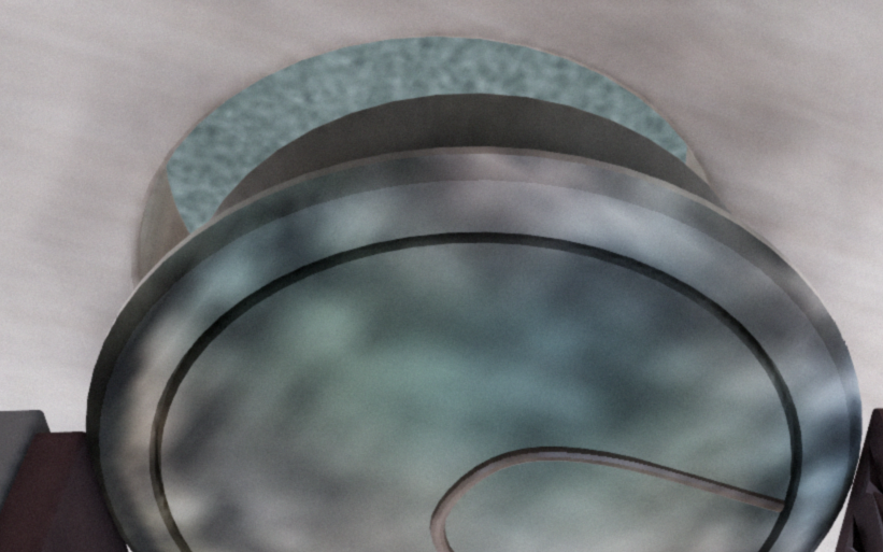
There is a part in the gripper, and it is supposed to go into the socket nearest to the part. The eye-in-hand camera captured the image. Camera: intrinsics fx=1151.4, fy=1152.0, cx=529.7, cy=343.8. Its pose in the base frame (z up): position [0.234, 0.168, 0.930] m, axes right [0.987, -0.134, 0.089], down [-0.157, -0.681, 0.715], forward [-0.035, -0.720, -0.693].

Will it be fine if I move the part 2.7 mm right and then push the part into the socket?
Not yet. That move goes the wrong way. Swing the part's tail end 3° right and 5° farther from the camera, pivoting on its leading end. Move the part 2.7 mm left. Then slide it straight in.

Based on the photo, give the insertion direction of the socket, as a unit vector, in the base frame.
[0.00, 0.00, -1.00]

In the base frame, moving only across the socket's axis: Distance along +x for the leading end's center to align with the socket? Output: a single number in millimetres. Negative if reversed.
-2.6

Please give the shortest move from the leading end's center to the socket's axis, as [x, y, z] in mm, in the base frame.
[-2.6, 0.4, 0.0]
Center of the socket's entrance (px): (437, 296)
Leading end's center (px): (476, 347)
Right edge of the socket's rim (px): (724, 278)
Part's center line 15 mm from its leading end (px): (475, 501)
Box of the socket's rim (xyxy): [137, 41, 724, 473]
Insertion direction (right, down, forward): [-0.09, -0.72, 0.69]
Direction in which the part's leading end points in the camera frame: [-0.03, -0.66, 0.75]
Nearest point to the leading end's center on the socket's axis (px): (440, 349)
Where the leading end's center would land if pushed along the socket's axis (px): (472, 294)
